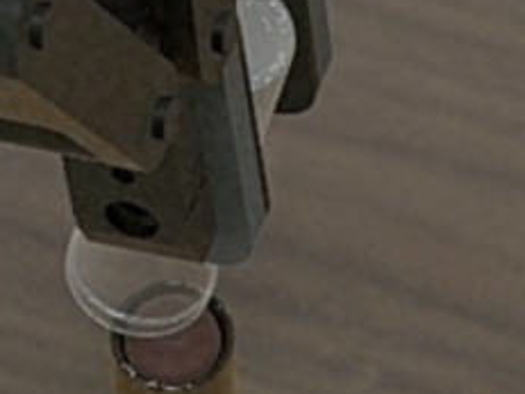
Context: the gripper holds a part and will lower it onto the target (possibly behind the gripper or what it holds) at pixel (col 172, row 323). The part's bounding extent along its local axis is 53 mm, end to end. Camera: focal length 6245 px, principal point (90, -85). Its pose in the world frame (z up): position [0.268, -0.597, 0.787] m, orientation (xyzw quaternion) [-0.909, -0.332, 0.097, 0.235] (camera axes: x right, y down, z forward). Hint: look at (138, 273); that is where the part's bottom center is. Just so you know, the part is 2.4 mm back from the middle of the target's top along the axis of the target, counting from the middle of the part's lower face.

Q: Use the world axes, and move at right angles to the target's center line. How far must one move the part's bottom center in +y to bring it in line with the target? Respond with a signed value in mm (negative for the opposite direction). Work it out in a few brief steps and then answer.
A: Move right ≈ 3.9 mm, along [0.75, 0.66, 0.00]
Move away from the camera ≈ -5.7 mm, along [-0.66, 0.75, 0.00]
y: 3.9 × 0.66 + -5.7 × 0.75 = -1.7 mm
So: -1.7
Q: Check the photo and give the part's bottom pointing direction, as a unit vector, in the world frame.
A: [-0.08, -0.21, -0.97]
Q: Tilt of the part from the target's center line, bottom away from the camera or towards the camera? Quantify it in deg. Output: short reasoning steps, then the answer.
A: Bottom at (138, 273)
10 mm back along its center line: (154, 228)
If it were straight, that would be at (137, 236)
The difference has a component of 7.9 px away from the camera
At about 7.52 px/mm, that's 7.9 / 7.52 = 1.1 mm
Its top leans asin(1.1 / 10) = 6° that way, so its bottom points towards the camera
So: towards, 6°
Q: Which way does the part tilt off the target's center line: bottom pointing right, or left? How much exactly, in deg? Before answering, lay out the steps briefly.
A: Bottom at (138, 273)
10 mm back along its center line: (154, 228)
If it were straight, that would be at (137, 236)
The difference has a component of 16.6 px right
At about 8.38 px/mm, that's 16.6 / 8.38 = 2.0 mm
Its top leans asin(2.0 / 10) = 12° that way, so its bottom points left
So: left, 12°
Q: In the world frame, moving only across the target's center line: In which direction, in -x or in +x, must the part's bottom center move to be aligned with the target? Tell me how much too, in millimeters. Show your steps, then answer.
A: Move right ≈ 3.9 mm, along [0.75, 0.66, 0.00]
Move away from the camera ≈ -5.7 mm, along [-0.66, 0.75, 0.00]
x: 3.9 × 0.75 + -5.7 × -0.66 = 6.7 mm
So: +x, 6.7 mm
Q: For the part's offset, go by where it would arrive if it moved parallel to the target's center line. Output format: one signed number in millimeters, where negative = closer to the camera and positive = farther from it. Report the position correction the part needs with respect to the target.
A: -5.7
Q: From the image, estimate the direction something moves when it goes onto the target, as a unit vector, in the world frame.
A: [0.00, 0.00, -1.00]
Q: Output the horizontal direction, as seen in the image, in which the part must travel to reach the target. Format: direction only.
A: right
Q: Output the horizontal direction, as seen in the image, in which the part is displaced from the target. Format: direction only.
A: left
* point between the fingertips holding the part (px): (200, 115)
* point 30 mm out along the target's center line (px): (170, 211)
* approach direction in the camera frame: [0.02, 0.49, 0.87]
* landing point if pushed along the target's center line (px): (139, 281)
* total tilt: 13°
